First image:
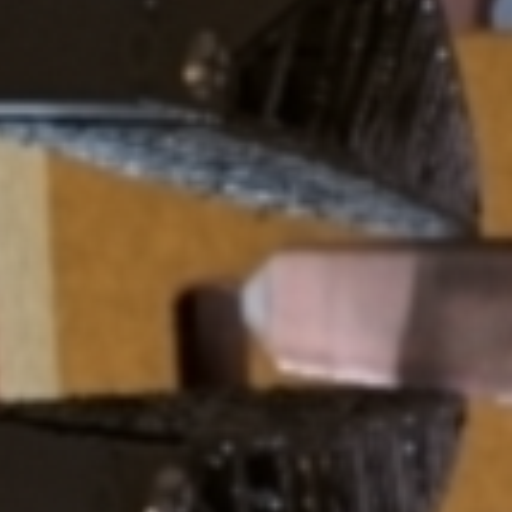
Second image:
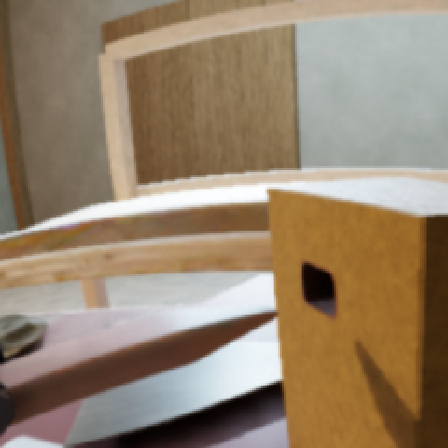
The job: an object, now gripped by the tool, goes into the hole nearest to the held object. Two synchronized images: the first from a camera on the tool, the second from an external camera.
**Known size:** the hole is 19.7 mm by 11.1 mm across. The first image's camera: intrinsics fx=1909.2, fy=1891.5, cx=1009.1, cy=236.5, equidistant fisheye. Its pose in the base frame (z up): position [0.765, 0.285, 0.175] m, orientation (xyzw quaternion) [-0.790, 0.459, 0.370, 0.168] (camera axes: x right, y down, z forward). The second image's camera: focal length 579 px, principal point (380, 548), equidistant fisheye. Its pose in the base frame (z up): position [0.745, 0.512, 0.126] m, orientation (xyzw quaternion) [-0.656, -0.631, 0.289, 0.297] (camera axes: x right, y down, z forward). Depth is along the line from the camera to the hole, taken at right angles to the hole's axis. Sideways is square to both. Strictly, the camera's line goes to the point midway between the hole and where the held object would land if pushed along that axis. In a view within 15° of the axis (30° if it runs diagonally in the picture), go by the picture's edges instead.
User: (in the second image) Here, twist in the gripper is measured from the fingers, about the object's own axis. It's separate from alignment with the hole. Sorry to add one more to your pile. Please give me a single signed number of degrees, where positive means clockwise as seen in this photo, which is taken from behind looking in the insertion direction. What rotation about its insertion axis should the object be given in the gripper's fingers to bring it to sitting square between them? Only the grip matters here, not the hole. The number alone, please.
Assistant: 4
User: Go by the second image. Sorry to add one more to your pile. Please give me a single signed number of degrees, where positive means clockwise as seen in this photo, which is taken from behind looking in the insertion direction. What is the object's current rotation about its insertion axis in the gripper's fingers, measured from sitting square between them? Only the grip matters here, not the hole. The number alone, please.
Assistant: -4
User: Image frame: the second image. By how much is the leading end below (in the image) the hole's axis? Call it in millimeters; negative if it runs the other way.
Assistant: 3.5
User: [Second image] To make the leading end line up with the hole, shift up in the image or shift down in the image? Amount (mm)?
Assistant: 3.5 mm up
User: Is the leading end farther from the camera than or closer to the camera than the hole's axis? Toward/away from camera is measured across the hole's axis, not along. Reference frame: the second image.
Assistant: closer
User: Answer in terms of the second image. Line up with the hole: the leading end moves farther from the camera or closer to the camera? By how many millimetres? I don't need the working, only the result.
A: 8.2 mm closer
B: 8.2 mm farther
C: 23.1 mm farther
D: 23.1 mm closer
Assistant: B
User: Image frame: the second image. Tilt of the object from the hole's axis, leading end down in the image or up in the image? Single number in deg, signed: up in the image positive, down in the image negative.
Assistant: 1
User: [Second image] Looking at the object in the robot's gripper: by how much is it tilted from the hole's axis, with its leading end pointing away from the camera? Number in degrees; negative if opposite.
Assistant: 5
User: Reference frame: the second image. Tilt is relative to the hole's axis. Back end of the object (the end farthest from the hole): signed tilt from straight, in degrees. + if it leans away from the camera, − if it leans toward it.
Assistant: -5°
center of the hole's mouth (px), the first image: (212, 352)
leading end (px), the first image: (246, 301)
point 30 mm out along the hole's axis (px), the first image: (283, 381)
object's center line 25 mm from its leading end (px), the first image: (310, 305)
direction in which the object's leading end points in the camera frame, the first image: [-0.67, 0.01, 0.74]
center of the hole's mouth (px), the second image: (318, 288)
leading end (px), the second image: (276, 311)
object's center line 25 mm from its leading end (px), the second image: (169, 339)
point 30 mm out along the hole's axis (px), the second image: (198, 313)
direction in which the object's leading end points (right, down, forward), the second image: [0.83, -0.37, 0.42]
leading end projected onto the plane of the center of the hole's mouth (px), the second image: (333, 300)
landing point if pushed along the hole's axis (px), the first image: (214, 291)
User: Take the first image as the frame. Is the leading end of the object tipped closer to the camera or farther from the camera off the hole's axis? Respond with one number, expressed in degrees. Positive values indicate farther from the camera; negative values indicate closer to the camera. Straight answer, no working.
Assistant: 2
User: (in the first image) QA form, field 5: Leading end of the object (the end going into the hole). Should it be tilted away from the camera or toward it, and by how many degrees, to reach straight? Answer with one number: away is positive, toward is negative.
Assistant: -2°
